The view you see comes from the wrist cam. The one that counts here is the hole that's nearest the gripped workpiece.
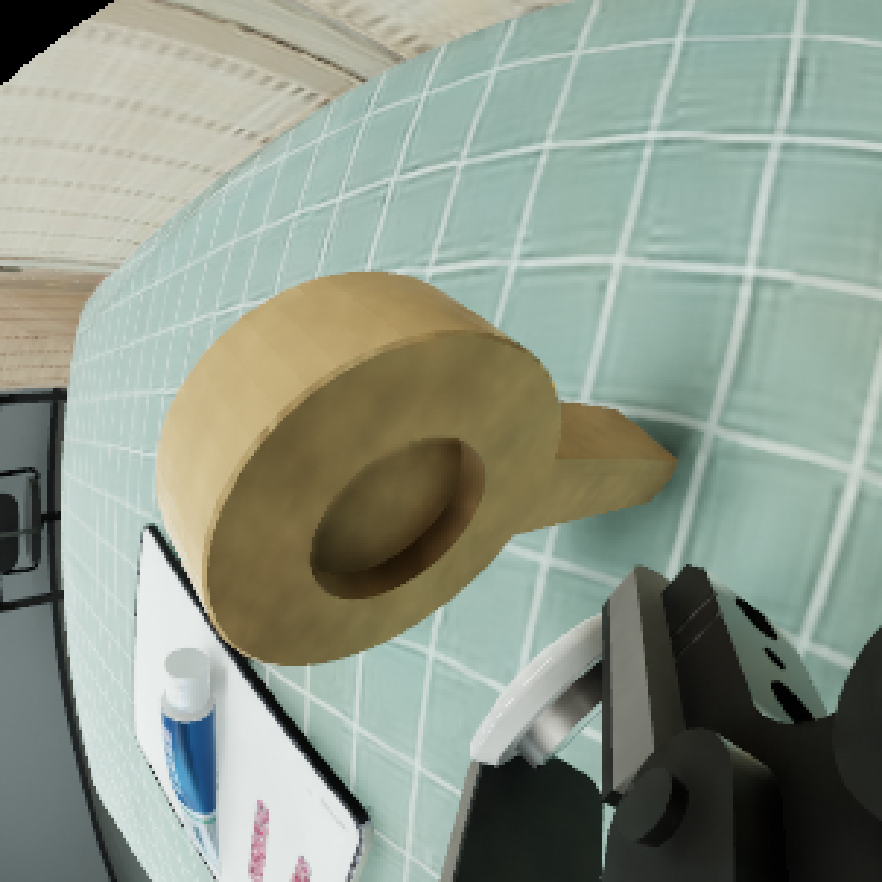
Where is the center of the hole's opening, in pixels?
(402, 523)
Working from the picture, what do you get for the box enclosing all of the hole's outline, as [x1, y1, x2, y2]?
[311, 437, 485, 598]
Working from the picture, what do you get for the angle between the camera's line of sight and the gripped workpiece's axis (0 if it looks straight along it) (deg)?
79°
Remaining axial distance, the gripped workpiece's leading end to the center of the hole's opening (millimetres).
30.1 mm
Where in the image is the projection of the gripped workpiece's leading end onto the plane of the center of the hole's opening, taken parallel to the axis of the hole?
(414, 531)
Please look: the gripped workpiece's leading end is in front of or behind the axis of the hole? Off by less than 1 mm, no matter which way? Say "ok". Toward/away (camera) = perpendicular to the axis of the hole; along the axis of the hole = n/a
Behind
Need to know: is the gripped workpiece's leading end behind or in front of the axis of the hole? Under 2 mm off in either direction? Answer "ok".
Behind
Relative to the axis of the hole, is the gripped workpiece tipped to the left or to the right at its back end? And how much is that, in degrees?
Right, 3°
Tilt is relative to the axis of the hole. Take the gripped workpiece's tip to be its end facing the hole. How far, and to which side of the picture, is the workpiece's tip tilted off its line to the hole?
3° to the left
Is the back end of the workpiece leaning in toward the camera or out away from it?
away
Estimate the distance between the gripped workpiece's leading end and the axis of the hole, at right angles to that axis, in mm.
4.0 mm
